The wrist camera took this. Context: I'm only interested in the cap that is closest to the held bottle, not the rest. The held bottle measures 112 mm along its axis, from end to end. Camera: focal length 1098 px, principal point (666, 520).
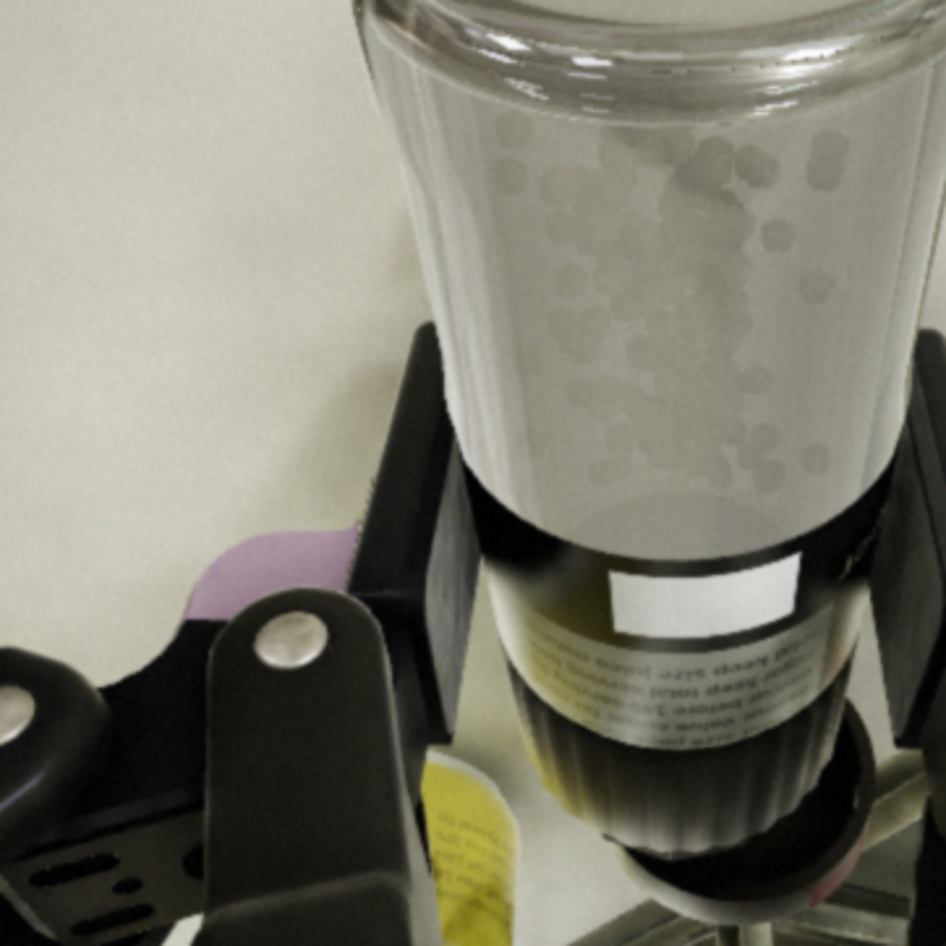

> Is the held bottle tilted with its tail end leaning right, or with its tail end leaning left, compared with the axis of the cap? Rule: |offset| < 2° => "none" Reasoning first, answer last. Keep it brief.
Leading end at (679, 740)
50 mm back along its center line: (678, 515)
If it were straight, that would be at (668, 519)
The difference has a component of 9.9 px right
At about 9.32 px/mm, that's 9.9 / 9.32 = 1.1 mm
Its tail end leans asin(1.1 / 50) = 1° that way, so its leading end points left
So: none
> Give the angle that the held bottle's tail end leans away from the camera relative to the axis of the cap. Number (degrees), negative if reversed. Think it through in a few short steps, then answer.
If it were straight, the held bottle would be seen about 28° from end-on
It's seen about 28° from end-on
Its tail end leans 28 - 28 = 0°
So: 0
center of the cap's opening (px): (734, 762)
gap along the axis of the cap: 7.8 mm
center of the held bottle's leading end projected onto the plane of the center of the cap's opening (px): (680, 764)
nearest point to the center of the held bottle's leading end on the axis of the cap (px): (735, 737)
